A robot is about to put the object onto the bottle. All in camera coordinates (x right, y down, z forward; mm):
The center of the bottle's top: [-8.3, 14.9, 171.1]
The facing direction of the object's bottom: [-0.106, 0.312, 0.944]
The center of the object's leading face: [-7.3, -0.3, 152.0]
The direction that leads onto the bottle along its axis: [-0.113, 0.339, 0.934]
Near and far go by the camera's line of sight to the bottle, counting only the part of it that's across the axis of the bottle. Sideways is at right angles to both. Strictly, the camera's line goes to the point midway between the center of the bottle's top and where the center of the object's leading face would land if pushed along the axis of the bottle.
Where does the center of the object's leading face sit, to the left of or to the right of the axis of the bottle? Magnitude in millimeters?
Left, 3.2 mm
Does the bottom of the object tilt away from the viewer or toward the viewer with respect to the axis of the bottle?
Away
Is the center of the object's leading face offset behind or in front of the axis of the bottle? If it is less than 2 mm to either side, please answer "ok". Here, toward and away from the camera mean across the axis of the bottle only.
Behind
